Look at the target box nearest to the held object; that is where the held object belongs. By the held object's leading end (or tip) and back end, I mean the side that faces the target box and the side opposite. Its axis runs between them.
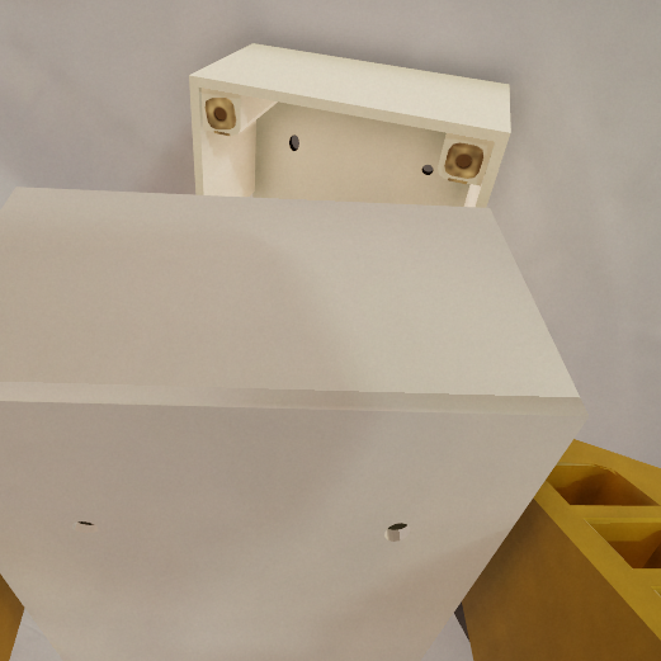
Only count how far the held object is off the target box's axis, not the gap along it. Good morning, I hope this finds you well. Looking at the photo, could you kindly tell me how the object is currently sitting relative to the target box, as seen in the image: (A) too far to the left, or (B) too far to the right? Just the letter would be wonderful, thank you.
A
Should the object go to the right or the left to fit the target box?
It should go to the right.
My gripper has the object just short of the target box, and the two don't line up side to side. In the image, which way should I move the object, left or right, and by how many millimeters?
Right, 1 mm
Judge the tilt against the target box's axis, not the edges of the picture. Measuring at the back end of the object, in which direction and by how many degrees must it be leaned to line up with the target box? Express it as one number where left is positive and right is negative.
+19°
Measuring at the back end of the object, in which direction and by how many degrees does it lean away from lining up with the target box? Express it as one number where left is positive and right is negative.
-19°
